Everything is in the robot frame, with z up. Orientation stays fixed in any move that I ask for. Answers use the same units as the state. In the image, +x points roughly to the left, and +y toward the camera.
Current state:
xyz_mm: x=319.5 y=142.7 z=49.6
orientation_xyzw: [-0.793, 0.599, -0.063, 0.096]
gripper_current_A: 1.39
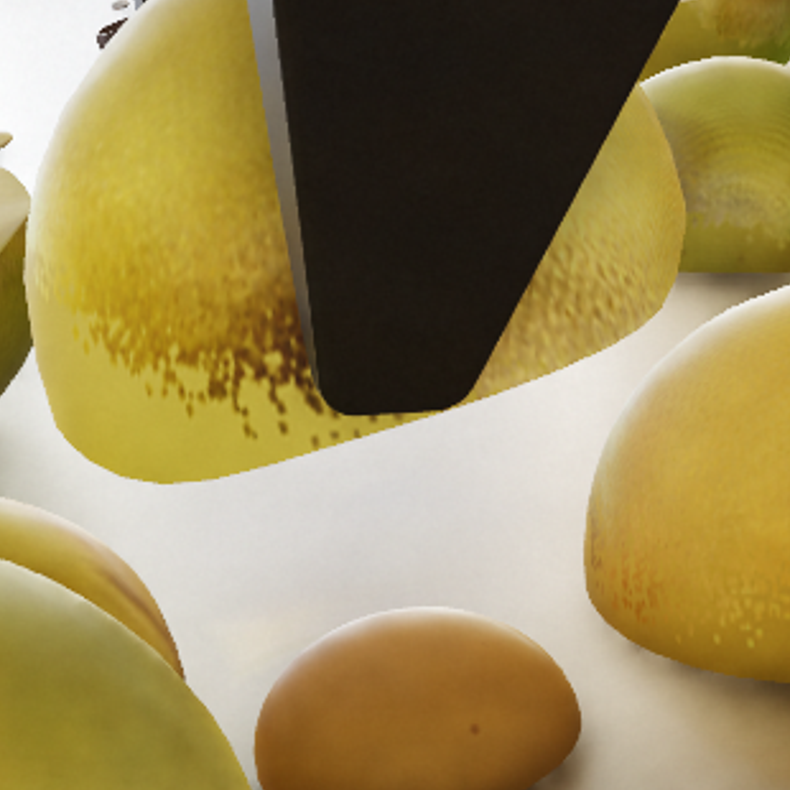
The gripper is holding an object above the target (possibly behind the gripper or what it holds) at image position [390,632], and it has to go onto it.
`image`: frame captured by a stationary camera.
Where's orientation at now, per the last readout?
[-0.793, 0.599, -0.063, 0.096]
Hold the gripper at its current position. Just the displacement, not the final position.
x=0.0 y=0.0 z=0.0
